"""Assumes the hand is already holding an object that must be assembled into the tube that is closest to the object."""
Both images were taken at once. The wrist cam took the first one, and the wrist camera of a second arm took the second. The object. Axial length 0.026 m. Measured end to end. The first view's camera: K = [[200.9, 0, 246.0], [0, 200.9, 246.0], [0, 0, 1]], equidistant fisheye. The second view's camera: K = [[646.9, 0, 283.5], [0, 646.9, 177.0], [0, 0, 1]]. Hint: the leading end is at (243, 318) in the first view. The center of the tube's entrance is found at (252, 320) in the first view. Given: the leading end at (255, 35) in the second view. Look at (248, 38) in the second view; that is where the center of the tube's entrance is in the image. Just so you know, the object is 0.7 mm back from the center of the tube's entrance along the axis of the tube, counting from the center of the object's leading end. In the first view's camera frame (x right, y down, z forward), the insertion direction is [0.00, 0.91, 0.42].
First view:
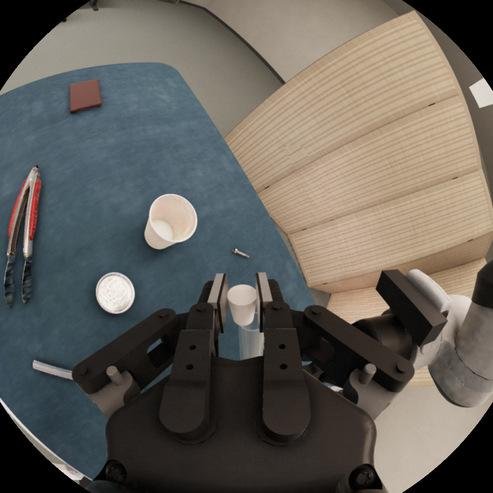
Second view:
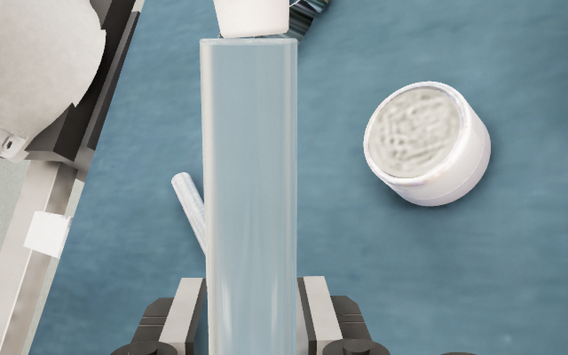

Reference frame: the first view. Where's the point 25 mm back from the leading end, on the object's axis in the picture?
(242, 295)
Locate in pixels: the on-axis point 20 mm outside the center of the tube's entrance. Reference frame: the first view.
(252, 300)
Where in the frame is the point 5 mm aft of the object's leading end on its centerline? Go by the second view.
(253, 12)
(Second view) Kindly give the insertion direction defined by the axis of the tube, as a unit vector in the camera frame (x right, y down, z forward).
[0.00, 0.98, 0.21]
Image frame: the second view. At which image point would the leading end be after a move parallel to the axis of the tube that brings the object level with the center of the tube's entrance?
(255, 38)
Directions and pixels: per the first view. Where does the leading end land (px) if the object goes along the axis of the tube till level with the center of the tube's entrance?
(243, 319)
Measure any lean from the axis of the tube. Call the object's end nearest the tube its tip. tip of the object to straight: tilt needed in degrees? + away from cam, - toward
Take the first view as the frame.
-5°
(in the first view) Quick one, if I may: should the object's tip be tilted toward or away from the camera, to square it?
Toward
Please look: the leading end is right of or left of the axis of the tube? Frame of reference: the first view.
Left
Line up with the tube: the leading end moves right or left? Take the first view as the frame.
Right
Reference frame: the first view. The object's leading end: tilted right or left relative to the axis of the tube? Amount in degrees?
Right, 1°
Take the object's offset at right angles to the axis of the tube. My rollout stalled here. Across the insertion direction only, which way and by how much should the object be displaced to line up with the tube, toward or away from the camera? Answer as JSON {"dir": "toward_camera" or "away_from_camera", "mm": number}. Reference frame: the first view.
{"dir": "toward_camera", "mm": 1.3}
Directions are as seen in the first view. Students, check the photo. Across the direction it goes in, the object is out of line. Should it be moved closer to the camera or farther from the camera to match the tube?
Closer
